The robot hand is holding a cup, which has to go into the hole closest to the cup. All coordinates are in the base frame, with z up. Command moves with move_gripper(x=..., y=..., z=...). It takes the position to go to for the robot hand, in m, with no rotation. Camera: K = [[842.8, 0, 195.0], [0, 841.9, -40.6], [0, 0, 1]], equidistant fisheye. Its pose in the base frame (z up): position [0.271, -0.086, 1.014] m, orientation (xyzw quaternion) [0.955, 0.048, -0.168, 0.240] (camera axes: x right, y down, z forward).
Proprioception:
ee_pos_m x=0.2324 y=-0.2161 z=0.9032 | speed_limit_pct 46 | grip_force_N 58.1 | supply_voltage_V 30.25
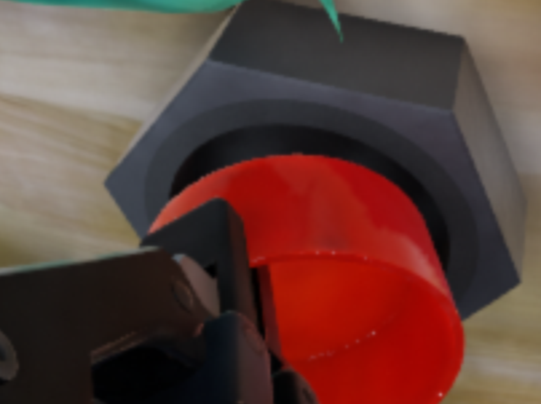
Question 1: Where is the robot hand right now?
x=0.2324 y=-0.2161 z=0.9032
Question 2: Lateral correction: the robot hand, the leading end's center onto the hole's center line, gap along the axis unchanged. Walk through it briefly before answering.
Now at x=0.2324 y=-0.2161 z=0.9032
Move by x=0.0009 y=-0.0087 z=0.0000
x: 0.2324 + 0.0009 = 0.2333
y: -0.2161 - 0.0087 = -0.2248
z: 0.9032 + 0.0000 = 0.9032
Answer: move_gripper(x=0.2333, y=-0.2248, z=0.9032)
